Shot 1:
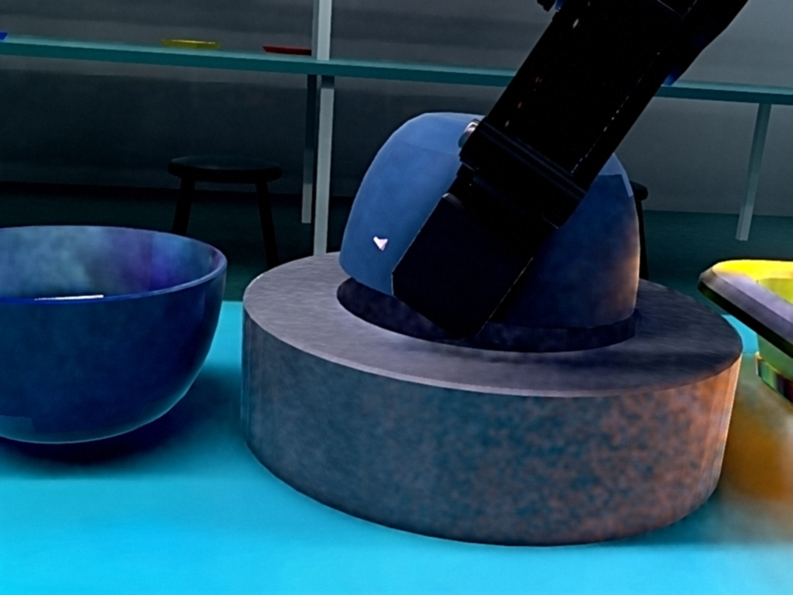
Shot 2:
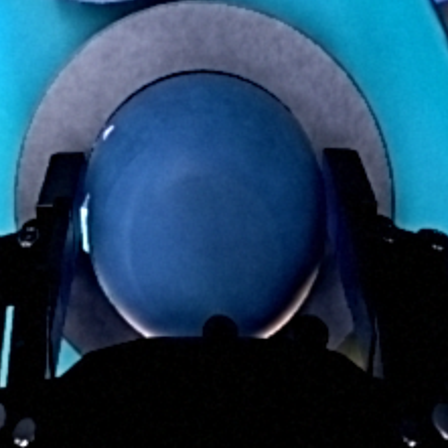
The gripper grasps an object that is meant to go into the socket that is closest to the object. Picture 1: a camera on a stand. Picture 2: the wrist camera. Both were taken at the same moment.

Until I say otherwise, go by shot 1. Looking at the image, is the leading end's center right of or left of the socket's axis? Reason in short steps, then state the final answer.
Leading end at (485, 280), socket at (488, 301)
Gap along the axis ≈ 4.5 mm
Pushed straight in, it lands at (483, 300)
Its miss has a component of 5.1 px left
Scale that way ≈ 4.76 px/mm
Offset = 5.1 / 4.76 = 1.1 mm
So: Left
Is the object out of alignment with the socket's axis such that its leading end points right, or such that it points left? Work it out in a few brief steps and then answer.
Leading end at (485, 280)
10 mm back along its center line: (493, 233)
If it were straight, that would be at (489, 233)
The difference has a component of 3.6 px right
At about 4.86 px/mm, that's 3.6 / 4.86 = 0.7 mm
Its back end leans asin(0.7 / 10) = 4° that way, so its leading end points left
So: Left
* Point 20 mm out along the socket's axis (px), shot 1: (497, 207)
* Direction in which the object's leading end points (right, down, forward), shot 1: [-0.14, 0.95, 0.27]
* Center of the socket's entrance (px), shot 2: (202, 193)
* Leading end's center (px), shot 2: (203, 194)
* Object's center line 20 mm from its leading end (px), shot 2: (205, 226)
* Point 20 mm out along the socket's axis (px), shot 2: (203, 218)
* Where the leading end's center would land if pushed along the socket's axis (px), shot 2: (203, 189)
